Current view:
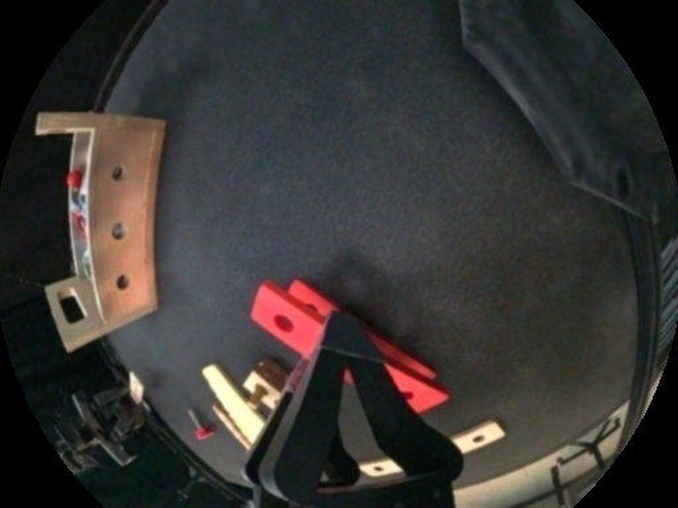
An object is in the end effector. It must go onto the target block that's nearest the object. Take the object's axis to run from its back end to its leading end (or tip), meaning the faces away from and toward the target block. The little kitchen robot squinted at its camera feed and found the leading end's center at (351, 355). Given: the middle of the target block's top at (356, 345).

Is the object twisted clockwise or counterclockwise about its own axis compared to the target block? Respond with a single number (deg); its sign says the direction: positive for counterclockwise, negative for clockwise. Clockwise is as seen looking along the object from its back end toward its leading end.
0
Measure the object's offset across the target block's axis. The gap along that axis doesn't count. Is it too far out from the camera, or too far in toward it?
Too far in toward the camera, 13.9 mm.
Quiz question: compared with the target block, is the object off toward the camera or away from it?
Toward it
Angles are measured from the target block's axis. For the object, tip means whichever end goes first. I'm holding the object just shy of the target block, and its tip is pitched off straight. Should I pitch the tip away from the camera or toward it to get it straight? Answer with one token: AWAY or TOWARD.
AWAY
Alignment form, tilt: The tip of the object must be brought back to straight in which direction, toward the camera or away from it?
The tip must be brought back 13° away from the camera.
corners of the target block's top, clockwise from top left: (295, 277), (437, 374), (408, 398), (277, 310)
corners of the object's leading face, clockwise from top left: (268, 274), (451, 388), (414, 407), (255, 311)
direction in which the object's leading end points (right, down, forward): [0.34, -0.43, 0.83]
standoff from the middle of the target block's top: 27.0 mm
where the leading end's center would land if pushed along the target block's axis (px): (362, 328)
